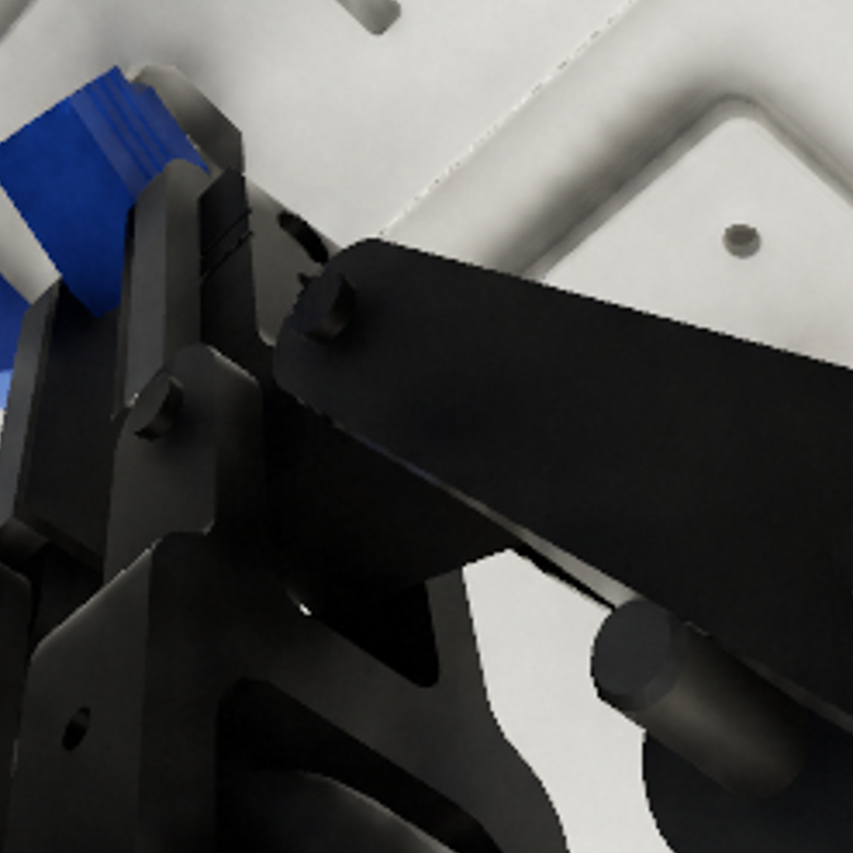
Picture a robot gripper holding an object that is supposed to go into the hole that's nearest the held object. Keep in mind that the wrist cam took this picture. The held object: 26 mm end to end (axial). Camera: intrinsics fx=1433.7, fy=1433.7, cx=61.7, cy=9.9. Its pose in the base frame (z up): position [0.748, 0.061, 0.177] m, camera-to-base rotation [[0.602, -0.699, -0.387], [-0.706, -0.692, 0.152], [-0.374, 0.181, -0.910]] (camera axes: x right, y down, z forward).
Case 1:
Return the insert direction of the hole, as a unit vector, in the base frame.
[0.00, 0.00, -1.00]
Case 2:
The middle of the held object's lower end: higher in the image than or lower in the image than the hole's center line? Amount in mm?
Lower, 1.8 mm
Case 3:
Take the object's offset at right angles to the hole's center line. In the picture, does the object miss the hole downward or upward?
It misses downward in the picture.
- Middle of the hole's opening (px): (181, 127)
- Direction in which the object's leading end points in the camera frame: [0.37, -0.17, 0.91]
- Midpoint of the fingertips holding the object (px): (174, 319)
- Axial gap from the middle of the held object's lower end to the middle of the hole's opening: 2.9 mm
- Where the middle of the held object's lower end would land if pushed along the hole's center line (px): (162, 139)
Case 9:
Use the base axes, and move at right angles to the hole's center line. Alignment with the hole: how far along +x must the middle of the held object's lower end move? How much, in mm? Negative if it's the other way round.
+2.9
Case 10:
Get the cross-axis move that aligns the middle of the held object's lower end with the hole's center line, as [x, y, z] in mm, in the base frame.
[2.9, -0.6, 0.0]
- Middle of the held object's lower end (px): (155, 146)
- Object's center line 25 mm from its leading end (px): (81, 208)
